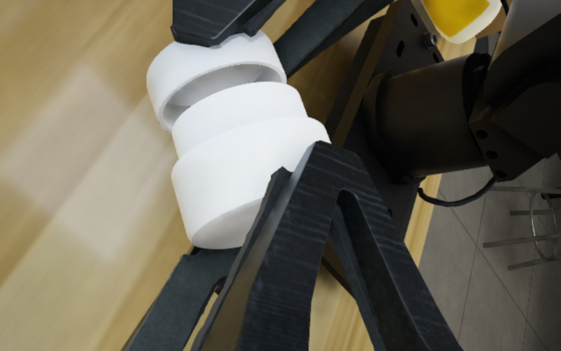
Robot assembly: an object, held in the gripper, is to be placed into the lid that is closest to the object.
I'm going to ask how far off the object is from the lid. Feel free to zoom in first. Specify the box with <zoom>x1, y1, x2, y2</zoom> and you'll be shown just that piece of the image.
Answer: <zoom>50, 0, 350, 300</zoom>
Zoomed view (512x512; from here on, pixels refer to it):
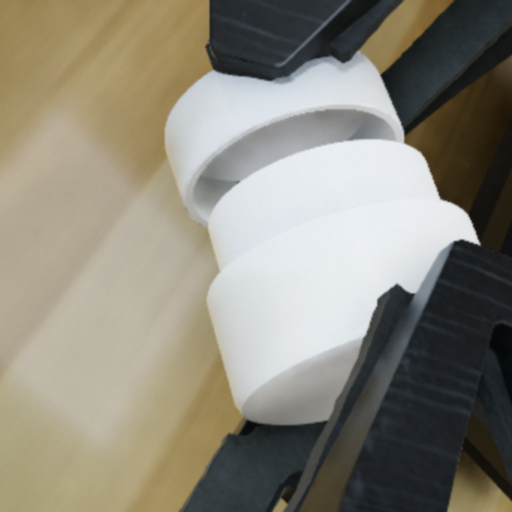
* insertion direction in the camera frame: [-0.35, -0.88, 0.33]
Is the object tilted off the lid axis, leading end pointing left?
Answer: no
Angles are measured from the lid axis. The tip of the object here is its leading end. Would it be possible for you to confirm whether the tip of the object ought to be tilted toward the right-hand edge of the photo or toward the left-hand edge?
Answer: It ought to be tilted toward the left-hand edge.
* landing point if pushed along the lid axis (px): (288,121)
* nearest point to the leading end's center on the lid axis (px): (325,249)
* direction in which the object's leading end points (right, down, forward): [-0.31, -0.90, 0.31]
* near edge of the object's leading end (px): (301,151)
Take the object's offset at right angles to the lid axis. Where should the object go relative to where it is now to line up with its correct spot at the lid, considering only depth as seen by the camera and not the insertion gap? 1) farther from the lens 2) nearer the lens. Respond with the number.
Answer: 1
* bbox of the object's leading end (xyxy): [208, 139, 427, 255]
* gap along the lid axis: 12.7 mm
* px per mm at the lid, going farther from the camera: 3.3
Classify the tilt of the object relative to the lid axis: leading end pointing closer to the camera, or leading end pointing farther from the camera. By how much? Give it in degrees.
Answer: closer, 1.5°
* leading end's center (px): (319,202)
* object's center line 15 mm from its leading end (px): (355,309)
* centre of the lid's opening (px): (296,174)
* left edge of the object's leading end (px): (211,238)
